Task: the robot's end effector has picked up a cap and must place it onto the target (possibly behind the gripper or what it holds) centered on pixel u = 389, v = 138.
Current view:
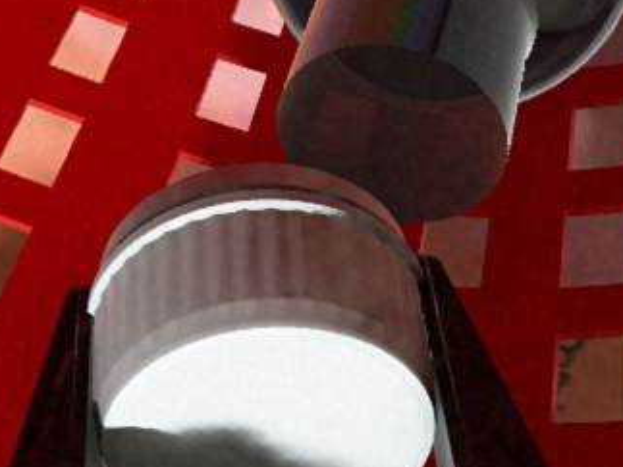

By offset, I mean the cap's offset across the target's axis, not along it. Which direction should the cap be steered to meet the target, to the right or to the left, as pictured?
It should be steered to the right.

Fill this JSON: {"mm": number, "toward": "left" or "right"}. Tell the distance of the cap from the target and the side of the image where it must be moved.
{"mm": 8.1, "toward": "right"}

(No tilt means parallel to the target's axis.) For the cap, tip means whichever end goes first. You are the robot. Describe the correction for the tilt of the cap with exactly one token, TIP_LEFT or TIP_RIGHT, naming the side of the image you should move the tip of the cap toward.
TIP_RIGHT

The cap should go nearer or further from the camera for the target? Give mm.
Nearer, 10.3 mm.

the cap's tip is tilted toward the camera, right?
no

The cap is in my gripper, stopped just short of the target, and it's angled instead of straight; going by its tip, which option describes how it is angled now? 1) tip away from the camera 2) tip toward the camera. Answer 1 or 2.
1

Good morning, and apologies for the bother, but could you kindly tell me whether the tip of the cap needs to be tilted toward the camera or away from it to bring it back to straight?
Toward
